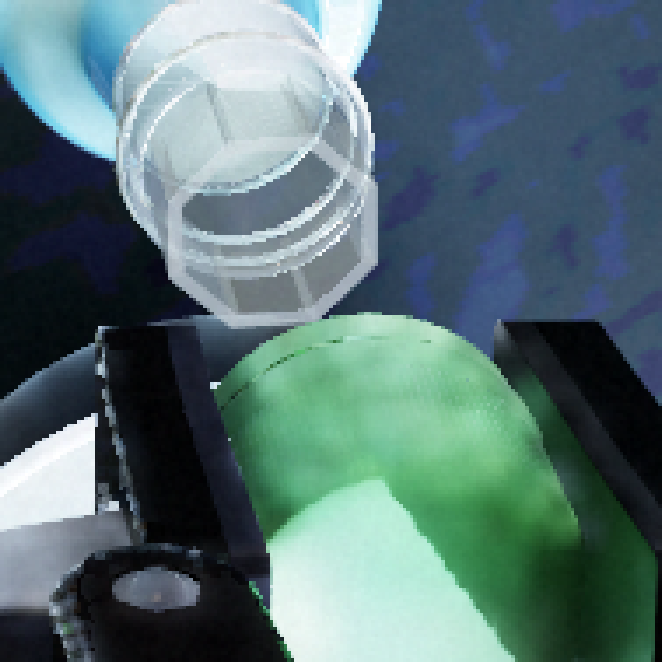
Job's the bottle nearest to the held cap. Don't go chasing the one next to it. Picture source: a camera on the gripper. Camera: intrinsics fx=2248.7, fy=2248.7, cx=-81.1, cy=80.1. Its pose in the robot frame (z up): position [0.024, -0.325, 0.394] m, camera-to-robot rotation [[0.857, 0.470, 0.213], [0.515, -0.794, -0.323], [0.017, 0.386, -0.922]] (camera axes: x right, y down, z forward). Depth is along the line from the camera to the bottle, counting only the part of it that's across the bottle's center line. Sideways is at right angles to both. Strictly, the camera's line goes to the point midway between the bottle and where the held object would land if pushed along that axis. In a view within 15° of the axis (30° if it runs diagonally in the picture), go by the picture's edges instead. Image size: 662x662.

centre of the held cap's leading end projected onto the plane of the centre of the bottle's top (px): [260, 199]
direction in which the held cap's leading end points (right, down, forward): [-0.01, -0.40, 0.91]
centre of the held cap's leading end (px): [355, 460]
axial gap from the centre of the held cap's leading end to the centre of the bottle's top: 44.1 mm

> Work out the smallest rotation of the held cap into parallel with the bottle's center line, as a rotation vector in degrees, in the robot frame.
[-1, 0, 0]
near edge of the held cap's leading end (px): [304, 322]

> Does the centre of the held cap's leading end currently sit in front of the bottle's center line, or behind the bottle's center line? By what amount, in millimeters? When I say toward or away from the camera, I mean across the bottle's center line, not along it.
in front, 3.6 mm

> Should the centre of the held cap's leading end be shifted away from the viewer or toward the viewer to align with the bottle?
away
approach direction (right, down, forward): [-0.02, -0.39, 0.92]
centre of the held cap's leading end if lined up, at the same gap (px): [369, 499]

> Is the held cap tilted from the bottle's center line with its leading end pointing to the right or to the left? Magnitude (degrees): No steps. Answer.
right, 1°
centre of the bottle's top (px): [272, 232]

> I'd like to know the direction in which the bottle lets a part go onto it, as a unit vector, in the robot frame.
[0.00, 0.00, -1.00]

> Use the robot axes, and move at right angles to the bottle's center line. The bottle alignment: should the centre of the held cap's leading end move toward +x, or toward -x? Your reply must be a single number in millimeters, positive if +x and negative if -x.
2.9

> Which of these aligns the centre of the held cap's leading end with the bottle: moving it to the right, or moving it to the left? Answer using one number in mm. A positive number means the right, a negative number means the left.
0.0
